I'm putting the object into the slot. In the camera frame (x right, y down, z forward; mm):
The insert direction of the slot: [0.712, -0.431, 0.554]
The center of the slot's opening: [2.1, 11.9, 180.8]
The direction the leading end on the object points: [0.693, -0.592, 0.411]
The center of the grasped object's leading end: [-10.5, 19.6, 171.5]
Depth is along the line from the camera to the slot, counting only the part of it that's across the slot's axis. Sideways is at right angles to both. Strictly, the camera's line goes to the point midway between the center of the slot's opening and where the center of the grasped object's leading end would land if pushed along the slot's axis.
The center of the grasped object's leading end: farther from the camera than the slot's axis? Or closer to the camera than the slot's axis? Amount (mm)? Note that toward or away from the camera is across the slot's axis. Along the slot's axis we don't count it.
Farther, 0.4 mm

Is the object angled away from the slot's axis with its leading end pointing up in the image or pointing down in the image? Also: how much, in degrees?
Up, 7.8°

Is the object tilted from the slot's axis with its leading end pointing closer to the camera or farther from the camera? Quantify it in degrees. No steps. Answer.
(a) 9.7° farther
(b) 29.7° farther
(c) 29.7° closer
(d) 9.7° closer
d

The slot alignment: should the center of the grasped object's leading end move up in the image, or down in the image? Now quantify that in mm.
0.0 mm
